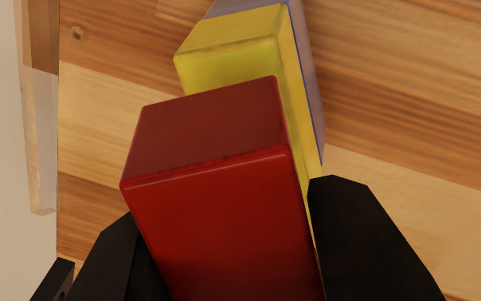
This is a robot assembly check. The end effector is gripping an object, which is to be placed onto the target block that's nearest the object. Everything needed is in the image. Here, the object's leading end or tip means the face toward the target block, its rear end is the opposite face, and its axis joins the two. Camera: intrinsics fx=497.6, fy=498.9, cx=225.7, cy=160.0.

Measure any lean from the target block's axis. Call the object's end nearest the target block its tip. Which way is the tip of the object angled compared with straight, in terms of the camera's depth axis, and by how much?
Away from the camera, 3.2°
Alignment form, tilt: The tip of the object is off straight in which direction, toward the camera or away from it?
The tip is off straight by 3.2° away from the camera.
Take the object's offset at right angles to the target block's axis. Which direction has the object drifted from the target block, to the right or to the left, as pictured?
It has drifted to the right.
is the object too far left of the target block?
no
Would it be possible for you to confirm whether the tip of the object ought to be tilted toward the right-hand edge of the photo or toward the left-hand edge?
It ought to be tilted toward the right-hand edge.
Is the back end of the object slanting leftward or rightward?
It slants rightward.
